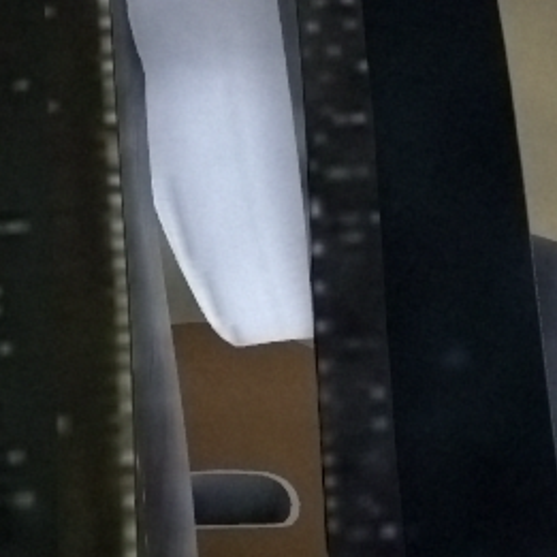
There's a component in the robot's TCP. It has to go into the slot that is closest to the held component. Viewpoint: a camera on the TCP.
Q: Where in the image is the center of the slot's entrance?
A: [218, 498]
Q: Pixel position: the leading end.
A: [279, 332]
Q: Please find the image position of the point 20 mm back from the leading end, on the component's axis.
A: [255, 237]
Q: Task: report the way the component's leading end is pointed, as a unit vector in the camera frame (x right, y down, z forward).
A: [0.10, 0.43, 0.90]
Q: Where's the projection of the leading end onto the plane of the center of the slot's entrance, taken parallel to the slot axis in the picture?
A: [246, 472]
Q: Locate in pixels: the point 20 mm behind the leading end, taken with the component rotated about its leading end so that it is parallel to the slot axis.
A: [320, 155]
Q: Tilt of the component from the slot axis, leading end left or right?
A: Right
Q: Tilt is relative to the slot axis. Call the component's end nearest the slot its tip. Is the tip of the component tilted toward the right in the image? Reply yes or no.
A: yes
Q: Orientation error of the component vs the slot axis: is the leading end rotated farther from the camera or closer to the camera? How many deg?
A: 20° farther
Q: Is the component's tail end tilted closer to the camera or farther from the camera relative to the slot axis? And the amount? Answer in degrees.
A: 20° closer
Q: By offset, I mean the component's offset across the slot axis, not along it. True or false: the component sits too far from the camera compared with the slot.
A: True
